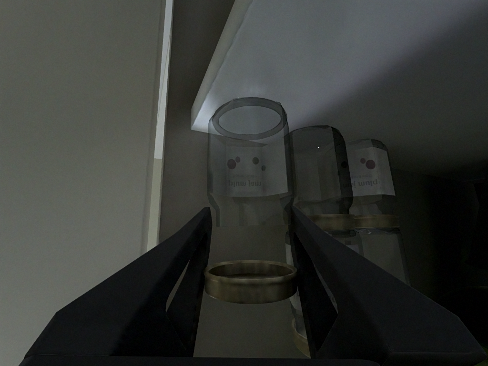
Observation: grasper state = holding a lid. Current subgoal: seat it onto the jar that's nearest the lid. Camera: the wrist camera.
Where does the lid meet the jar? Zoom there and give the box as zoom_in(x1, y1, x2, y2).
zoom_in(170, 200, 320, 350)
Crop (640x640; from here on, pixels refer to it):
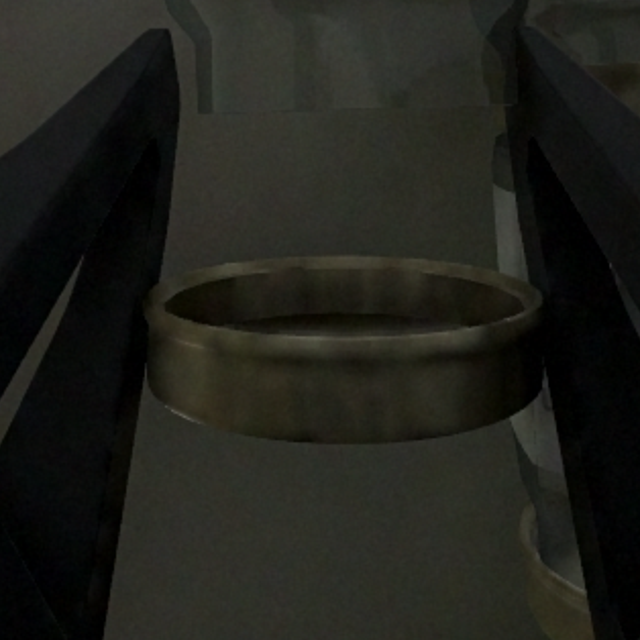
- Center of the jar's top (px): (356, 109)
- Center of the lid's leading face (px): (342, 287)
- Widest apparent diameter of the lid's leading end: 402 px
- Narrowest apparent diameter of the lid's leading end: 84 px
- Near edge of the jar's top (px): (358, 109)
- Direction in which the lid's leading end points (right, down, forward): [0.00, -0.98, 0.21]
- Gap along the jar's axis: 21.2 mm
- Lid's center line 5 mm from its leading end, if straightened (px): (344, 331)
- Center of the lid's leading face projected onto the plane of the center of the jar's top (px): (337, 110)

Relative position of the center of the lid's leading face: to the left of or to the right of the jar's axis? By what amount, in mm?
2.4 mm left

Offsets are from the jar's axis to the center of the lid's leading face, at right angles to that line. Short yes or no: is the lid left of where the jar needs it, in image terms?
Yes

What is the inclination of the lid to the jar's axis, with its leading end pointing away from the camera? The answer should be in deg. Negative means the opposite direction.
0

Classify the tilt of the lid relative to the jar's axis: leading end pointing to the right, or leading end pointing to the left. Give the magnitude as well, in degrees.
1° right
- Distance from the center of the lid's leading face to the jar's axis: 3.3 mm
